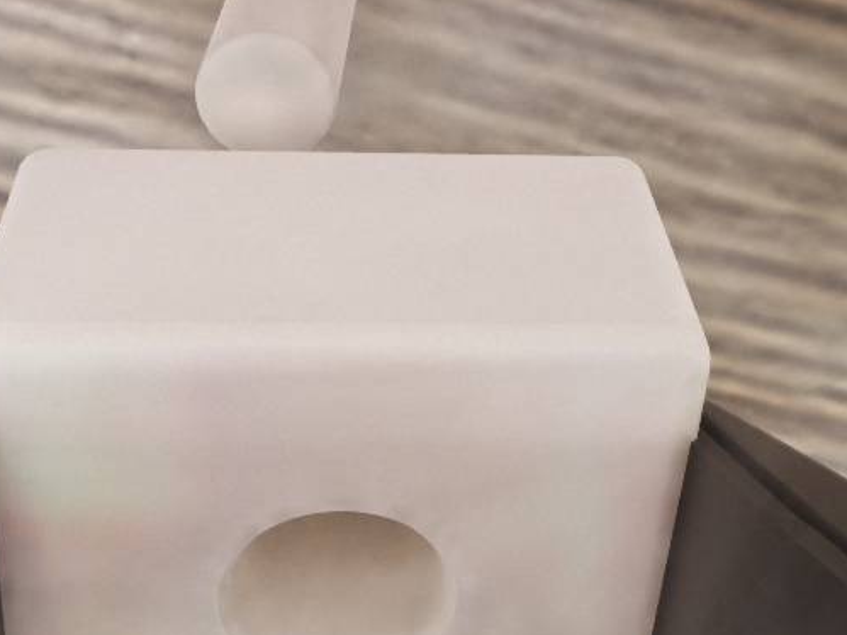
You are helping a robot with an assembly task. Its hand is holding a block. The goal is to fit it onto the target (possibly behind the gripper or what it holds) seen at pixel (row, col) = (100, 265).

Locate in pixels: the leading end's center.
(332, 390)
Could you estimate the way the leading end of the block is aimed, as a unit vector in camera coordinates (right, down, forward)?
[-0.07, -0.52, 0.85]
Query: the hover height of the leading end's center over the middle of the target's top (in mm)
19 mm
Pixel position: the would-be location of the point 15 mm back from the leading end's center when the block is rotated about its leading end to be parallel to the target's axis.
(302, 601)
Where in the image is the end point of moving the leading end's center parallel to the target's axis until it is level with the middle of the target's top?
(359, 201)
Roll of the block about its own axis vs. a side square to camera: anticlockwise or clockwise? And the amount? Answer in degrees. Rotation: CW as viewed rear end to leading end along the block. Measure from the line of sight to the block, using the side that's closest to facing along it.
Clockwise, 2°
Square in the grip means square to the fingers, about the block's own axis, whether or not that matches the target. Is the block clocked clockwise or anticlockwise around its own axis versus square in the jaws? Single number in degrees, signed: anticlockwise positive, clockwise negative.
+1
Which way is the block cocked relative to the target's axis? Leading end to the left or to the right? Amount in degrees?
Left, 5°
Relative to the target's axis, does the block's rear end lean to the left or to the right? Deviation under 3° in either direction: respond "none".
Right
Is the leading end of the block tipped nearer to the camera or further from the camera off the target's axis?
Further
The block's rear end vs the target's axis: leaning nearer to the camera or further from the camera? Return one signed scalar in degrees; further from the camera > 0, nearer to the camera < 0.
-2
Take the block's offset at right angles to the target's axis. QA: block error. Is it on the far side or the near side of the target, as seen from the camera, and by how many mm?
Far side, 6 mm
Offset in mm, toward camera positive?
-6 mm
